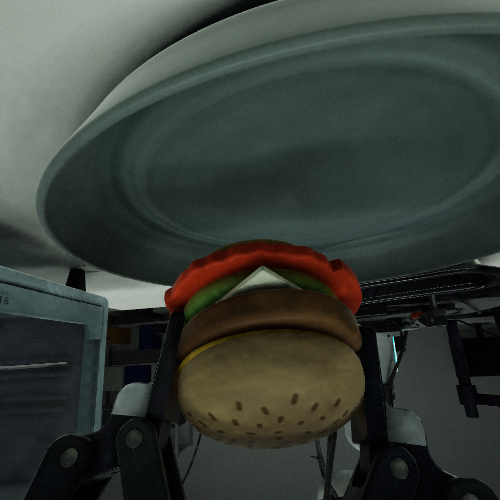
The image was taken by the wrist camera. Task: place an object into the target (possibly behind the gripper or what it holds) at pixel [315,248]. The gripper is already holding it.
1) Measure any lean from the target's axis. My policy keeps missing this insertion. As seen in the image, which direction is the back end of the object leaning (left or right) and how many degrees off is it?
Right, 3 degrees
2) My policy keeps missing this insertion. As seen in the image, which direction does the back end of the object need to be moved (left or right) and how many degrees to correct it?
Left, 3 degrees
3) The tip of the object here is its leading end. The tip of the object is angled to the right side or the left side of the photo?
It is angled to the left side.
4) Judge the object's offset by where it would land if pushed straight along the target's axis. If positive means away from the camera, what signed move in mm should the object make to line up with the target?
+21.1 mm
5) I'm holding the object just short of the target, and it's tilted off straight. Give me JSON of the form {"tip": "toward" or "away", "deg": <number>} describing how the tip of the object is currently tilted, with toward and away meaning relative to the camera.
{"tip": "away", "deg": 25}
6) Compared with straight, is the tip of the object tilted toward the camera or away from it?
The tip is tilted 25° away from the camera.
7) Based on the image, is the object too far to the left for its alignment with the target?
Yes
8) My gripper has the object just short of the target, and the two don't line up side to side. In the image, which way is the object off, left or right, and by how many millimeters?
Left, 30.3 mm
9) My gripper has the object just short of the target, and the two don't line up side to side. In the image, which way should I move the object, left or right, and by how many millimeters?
Right, 30.3 mm
